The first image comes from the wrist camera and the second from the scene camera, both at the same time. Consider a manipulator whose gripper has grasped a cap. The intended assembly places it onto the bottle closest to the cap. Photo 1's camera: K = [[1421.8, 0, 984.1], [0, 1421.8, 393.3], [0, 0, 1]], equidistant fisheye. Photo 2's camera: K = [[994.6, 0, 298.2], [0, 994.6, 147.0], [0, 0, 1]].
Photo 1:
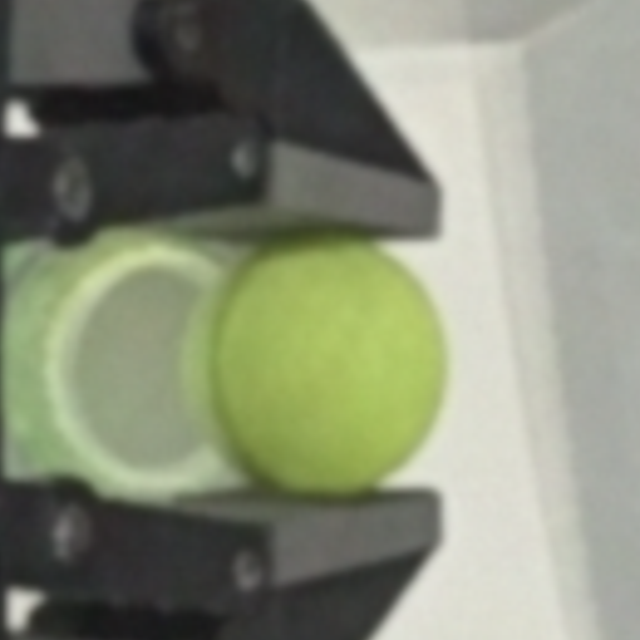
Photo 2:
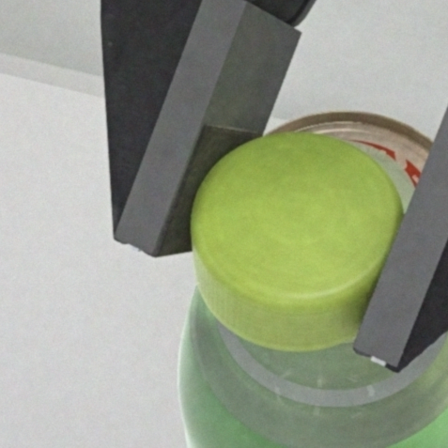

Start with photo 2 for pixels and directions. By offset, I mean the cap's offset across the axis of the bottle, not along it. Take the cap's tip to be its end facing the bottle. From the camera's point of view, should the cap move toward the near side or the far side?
Toward the far side.

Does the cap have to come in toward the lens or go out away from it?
out

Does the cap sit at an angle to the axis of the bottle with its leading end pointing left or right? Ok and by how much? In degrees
1.0 deg left
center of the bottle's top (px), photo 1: (177, 370)
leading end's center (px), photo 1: (301, 366)
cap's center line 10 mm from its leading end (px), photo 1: (328, 365)
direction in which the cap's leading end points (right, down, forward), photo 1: [-0.71, -0.01, 0.70]
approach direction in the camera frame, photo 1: [-0.72, -0.03, 0.70]
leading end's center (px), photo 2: (297, 258)
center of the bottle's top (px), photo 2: (336, 202)
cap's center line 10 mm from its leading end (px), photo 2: (298, 219)
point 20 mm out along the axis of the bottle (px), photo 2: (339, 120)
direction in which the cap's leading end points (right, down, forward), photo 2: [-0.01, 0.62, 0.79]
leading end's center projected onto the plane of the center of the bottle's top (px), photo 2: (297, 274)
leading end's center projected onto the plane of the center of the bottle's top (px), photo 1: (290, 365)
